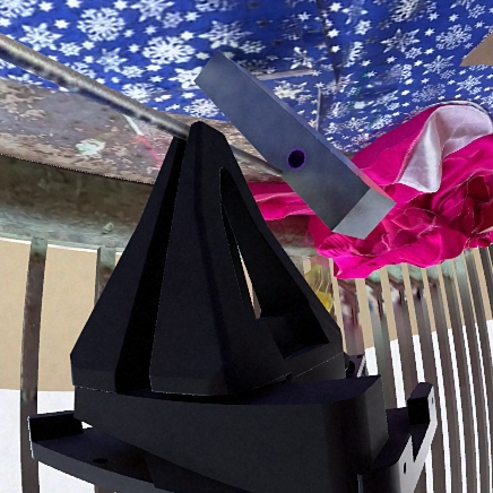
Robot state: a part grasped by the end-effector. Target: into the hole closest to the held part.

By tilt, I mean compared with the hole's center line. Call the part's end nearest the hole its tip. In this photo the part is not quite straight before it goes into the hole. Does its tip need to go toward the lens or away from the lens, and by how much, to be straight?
Toward the lens, 6.3°
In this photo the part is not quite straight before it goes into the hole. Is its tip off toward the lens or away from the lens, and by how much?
Away from the lens, 6.3°
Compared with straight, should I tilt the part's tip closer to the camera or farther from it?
Closer to the camera.
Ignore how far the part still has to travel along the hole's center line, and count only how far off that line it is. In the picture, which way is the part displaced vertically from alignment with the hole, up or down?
Down
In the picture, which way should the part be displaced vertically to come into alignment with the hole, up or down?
Up
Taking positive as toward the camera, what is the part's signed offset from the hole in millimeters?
-3.5 mm
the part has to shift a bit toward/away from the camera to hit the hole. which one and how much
toward, 3.5 mm
